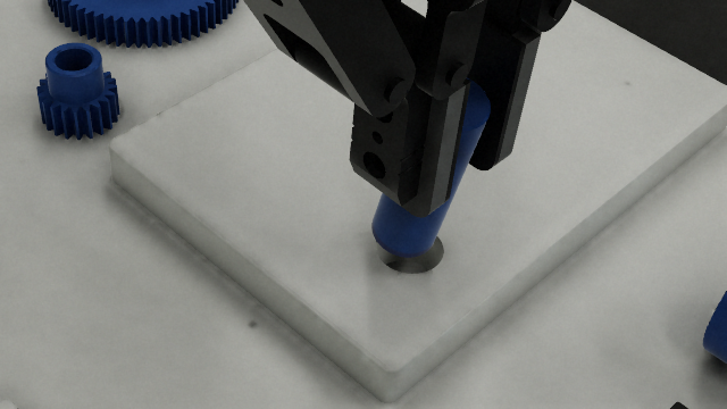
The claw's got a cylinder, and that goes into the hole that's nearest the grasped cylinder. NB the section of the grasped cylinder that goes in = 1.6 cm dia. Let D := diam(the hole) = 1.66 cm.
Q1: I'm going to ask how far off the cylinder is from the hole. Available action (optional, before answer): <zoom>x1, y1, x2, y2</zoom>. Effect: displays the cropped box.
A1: <zoom>300, 190, 440, 330</zoom>
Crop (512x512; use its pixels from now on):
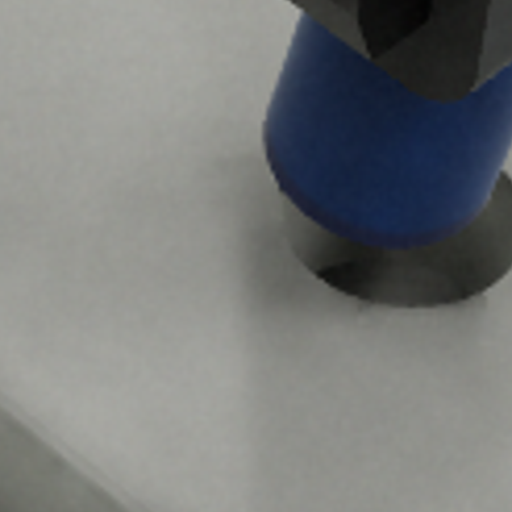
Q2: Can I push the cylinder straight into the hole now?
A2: Not yet. Tilt the cylinder's top 9 deg to the left and 8 deg further from the camera, pivoting on its lower end. Move the cylinder 2 mm to the right and 2 mm further from the camera. Then push it straight in.
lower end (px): [378, 152]
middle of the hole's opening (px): [403, 213]
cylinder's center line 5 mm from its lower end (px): [395, 109]
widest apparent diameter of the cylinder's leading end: 239 px
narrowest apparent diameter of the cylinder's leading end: 190 px
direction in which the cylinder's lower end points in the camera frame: [-0.20, 0.58, 0.79]
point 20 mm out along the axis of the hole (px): [431, 3]
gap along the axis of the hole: 8 mm
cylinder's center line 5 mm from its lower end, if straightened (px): [385, 99]
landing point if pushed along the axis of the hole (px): [368, 231]
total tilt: 12 deg
